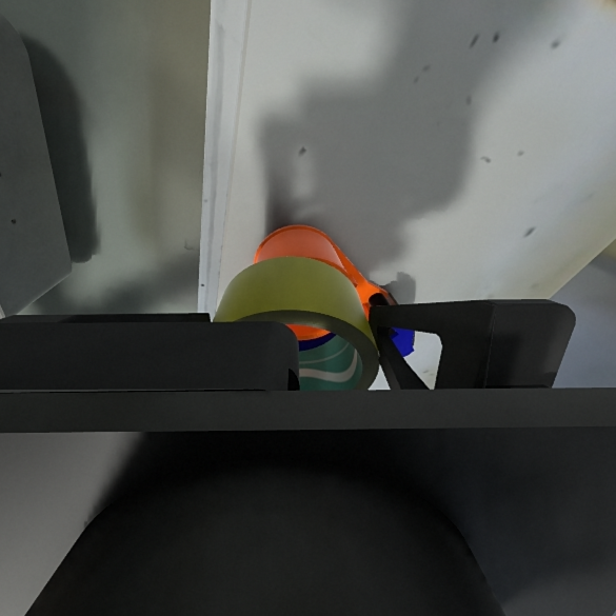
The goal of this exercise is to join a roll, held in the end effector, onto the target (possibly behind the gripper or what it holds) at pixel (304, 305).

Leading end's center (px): (291, 316)
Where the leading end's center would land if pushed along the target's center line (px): (290, 309)
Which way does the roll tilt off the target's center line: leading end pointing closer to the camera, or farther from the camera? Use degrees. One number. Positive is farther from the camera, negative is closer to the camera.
-1
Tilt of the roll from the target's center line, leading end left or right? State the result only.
Right
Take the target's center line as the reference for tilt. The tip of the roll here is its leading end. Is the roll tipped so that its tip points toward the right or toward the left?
Its tip points toward the right.
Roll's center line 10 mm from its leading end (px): (291, 327)
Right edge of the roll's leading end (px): (360, 310)
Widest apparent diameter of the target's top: 104 px
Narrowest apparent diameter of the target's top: 80 px
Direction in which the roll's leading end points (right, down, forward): [-0.01, -0.61, 0.79]
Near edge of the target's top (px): (298, 259)
